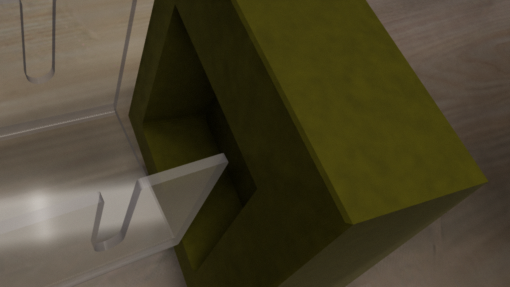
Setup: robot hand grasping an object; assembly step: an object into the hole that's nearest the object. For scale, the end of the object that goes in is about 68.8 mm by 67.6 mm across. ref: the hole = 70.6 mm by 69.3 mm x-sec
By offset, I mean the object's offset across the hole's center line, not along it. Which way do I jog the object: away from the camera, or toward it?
toward

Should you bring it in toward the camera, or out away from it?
In toward the camera

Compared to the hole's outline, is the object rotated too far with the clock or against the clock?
with

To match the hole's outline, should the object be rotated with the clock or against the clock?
against

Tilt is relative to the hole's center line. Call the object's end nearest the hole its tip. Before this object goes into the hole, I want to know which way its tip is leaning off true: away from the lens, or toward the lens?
Away from the lens

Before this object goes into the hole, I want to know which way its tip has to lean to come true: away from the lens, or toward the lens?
Toward the lens

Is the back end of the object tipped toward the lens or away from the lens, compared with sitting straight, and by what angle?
Toward the lens, 2°

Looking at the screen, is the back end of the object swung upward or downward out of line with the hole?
downward

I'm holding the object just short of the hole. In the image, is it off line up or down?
up

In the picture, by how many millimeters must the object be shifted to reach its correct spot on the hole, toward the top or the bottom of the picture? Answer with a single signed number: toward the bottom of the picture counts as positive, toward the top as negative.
+9.1 mm

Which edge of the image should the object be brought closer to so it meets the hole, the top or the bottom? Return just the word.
bottom
